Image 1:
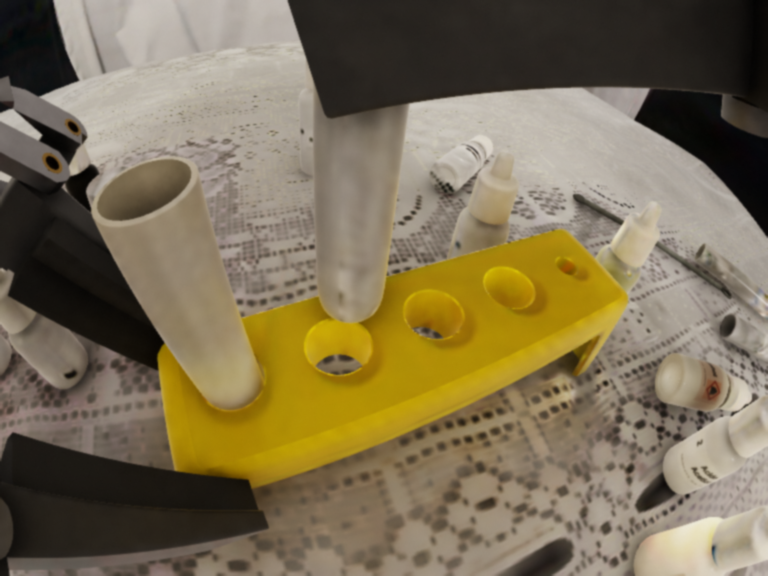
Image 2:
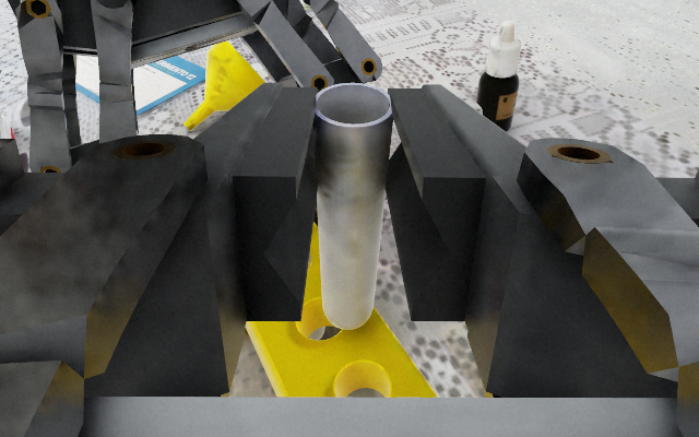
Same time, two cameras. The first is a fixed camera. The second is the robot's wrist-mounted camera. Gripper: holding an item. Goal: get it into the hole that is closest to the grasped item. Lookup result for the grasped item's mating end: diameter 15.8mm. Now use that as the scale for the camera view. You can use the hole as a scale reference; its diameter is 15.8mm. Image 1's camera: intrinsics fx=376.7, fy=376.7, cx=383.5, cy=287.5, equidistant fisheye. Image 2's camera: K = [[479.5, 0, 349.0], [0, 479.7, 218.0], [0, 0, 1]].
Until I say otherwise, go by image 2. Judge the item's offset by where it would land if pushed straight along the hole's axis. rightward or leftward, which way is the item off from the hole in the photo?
rightward

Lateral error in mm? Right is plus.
8.5 mm

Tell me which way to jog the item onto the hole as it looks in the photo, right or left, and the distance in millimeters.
Left, 8.5 millimeters

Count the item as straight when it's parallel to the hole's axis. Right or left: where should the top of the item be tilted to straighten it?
left

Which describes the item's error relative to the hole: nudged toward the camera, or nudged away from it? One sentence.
It's nudged toward the camera.

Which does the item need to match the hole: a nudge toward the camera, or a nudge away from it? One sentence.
It needs a nudge away from the camera.

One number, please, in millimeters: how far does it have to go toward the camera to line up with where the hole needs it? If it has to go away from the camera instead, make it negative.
-3.2 mm
